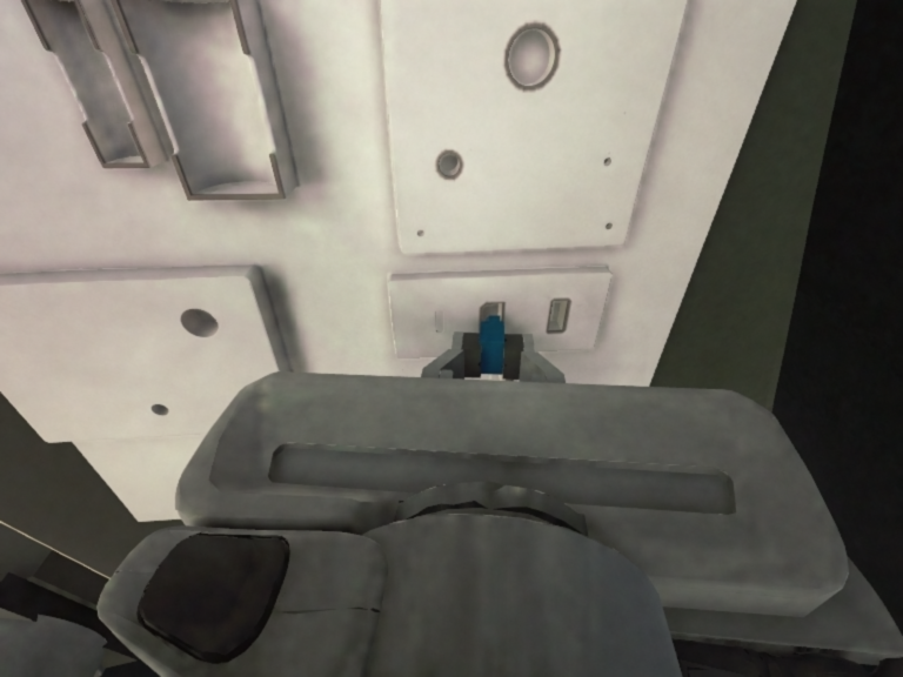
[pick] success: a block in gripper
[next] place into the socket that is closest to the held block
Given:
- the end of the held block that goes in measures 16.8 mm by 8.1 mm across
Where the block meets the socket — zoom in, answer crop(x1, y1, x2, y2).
crop(450, 260, 570, 380)
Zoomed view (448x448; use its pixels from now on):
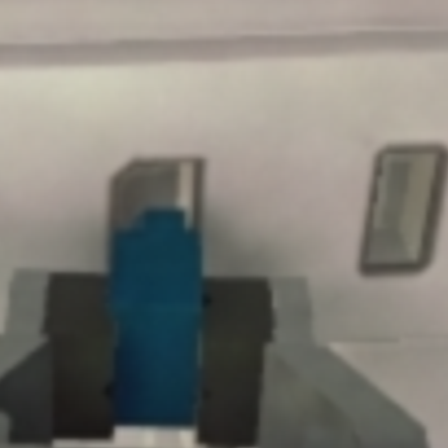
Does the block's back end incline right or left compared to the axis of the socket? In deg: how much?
10° left
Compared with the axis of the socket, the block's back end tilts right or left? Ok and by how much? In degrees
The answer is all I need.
10° left
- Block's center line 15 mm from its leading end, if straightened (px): (175, 317)
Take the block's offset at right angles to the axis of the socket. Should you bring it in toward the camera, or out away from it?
In toward the camera
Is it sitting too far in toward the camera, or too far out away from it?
Too far out away from it
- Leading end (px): (159, 256)
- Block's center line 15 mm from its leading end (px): (157, 317)
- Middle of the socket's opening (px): (153, 223)
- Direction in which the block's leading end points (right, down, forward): [0.10, -0.59, 0.80]
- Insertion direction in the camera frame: [-0.07, -0.58, 0.81]
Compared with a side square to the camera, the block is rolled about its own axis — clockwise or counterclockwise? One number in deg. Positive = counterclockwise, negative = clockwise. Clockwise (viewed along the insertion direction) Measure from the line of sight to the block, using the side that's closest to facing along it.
1
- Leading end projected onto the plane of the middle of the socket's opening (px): (155, 242)
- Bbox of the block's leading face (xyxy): [131, 208, 187, 302]
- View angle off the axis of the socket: 35°
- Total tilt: 10°
